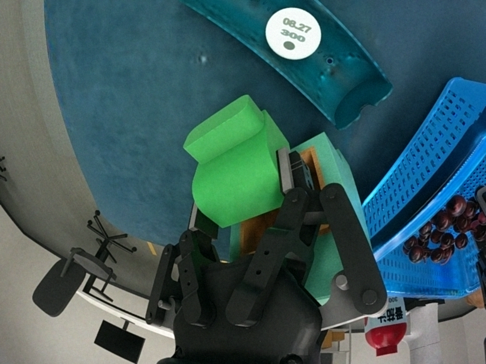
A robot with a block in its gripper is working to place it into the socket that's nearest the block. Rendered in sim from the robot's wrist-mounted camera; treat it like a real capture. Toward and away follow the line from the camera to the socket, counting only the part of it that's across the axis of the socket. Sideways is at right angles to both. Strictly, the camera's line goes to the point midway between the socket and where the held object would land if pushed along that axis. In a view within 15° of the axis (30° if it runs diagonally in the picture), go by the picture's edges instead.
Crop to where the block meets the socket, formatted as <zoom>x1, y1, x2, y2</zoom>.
<zoom>170, 100, 410, 340</zoom>
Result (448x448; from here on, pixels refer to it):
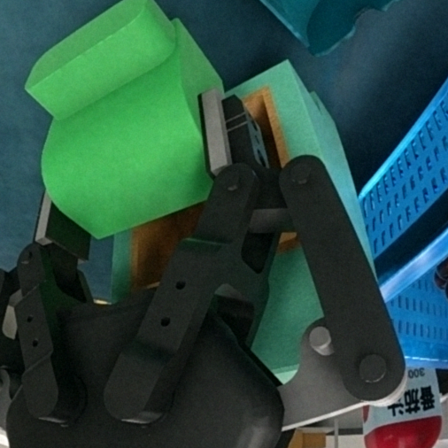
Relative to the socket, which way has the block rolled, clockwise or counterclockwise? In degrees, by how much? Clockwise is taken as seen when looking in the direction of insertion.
counterclockwise, 1 deg
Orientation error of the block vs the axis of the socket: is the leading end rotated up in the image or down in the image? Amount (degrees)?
down, 6 deg
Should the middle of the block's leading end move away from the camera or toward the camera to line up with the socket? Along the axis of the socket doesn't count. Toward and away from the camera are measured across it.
toward
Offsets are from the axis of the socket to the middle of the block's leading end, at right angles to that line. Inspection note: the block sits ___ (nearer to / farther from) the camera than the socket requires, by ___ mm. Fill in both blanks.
Farther from, 18.7 mm
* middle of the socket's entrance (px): (203, 189)
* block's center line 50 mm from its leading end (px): (86, 72)
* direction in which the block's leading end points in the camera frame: [0.58, 0.60, 0.55]
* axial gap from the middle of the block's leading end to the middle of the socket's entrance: 12.2 mm
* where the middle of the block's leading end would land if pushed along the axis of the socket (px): (180, 169)
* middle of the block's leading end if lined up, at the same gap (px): (186, 175)
